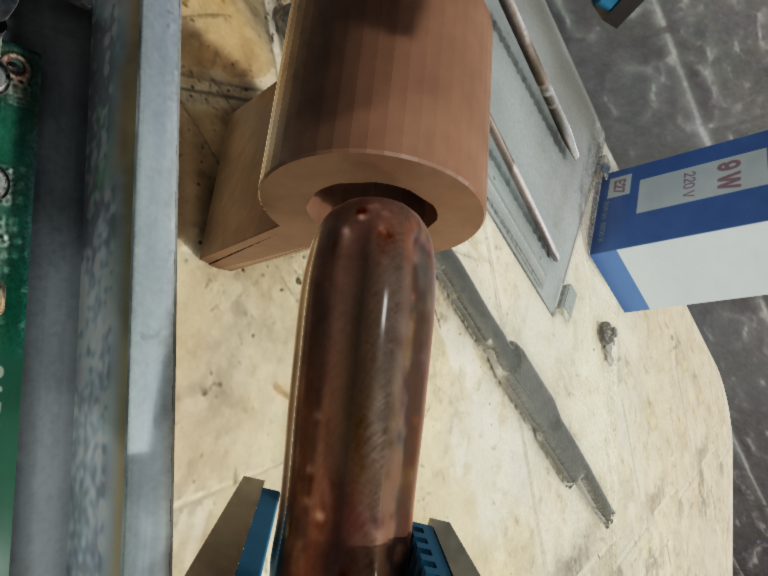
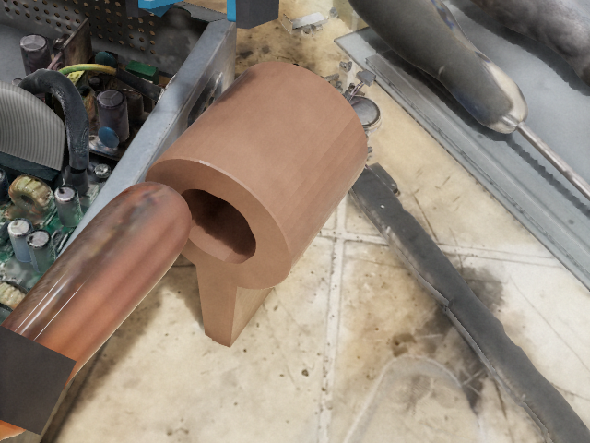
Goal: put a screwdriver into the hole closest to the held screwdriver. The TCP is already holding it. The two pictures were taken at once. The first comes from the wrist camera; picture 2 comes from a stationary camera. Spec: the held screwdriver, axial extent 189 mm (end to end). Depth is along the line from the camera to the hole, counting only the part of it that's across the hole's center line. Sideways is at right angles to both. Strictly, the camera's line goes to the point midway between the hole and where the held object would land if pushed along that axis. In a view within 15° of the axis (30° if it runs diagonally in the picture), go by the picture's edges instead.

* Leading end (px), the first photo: [376, 206]
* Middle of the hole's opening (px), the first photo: [371, 213]
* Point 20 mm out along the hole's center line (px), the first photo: [362, 297]
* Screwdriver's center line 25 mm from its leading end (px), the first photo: [364, 329]
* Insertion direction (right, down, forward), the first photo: [0.09, -0.94, 0.34]
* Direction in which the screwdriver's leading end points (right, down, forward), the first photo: [0.09, -0.94, 0.32]
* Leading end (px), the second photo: [171, 199]
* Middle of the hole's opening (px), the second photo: [214, 227]
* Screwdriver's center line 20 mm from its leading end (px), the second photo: [128, 248]
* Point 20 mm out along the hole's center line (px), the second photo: [174, 275]
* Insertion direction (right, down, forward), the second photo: [0.49, -0.65, 0.59]
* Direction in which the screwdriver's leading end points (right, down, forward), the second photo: [0.48, -0.66, 0.58]
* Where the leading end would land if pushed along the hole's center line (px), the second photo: [184, 186]
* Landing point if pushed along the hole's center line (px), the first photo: [379, 179]
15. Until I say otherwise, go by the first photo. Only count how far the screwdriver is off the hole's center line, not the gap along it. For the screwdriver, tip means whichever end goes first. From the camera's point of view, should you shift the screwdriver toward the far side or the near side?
The far side
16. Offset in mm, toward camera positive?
15.5 mm
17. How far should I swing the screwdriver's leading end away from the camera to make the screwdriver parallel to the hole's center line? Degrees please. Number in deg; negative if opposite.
1
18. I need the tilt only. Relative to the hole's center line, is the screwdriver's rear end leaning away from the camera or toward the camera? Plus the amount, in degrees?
Away, 1 degree
